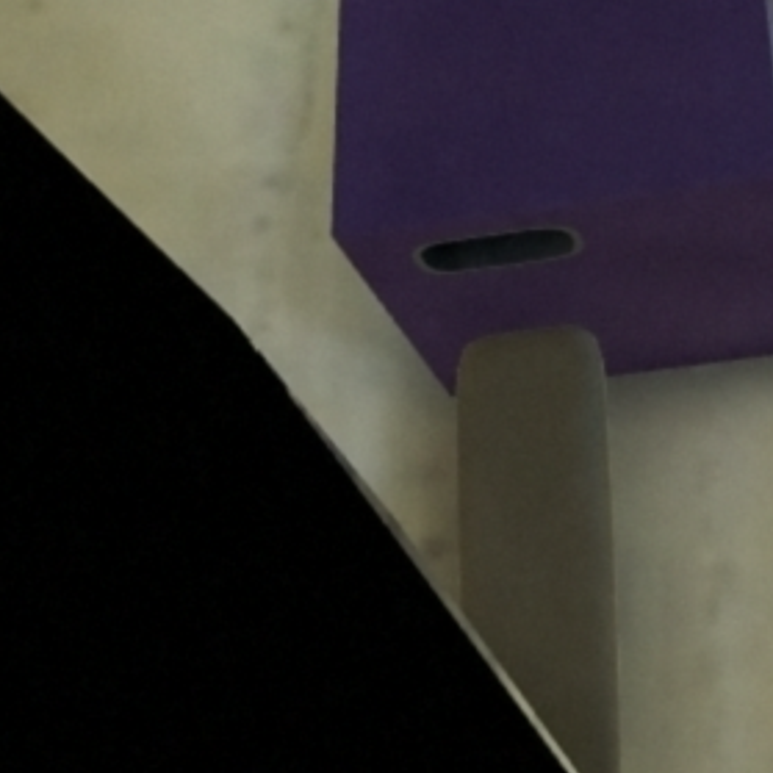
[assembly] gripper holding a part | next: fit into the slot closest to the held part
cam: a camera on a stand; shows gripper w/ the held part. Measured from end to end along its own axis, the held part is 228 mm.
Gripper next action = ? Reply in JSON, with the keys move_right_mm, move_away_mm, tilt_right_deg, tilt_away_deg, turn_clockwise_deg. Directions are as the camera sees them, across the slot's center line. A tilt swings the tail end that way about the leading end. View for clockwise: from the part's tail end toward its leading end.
{"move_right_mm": -3.0, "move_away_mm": 1.1, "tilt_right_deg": 0, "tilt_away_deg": -3, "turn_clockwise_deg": 0}
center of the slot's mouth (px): (497,250)
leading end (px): (529,333)
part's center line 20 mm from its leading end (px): (535,527)
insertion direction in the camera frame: [-0.06, -0.89, 0.45]
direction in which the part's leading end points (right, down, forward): [-0.06, -0.91, 0.41]
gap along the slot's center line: 10.0 mm
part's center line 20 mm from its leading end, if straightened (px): (534,524)
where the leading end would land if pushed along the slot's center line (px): (527,244)
